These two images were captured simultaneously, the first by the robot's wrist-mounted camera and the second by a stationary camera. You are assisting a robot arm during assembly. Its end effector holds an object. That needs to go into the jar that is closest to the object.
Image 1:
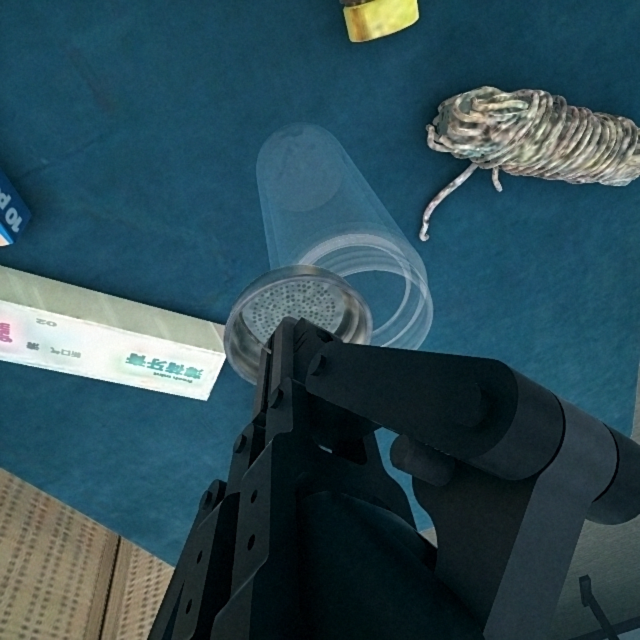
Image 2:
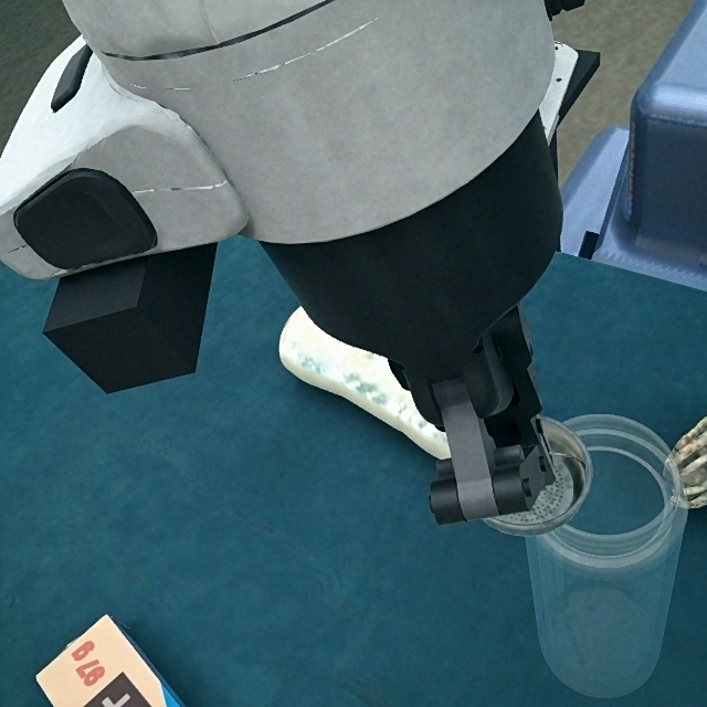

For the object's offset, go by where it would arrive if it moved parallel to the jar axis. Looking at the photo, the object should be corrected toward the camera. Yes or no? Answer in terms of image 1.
No
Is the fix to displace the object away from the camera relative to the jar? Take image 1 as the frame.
Yes
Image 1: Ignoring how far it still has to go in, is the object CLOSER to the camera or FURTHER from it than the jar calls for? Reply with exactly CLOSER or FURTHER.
CLOSER
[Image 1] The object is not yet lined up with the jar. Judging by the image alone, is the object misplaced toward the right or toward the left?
Toward the left
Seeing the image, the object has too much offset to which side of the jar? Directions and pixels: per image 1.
The left
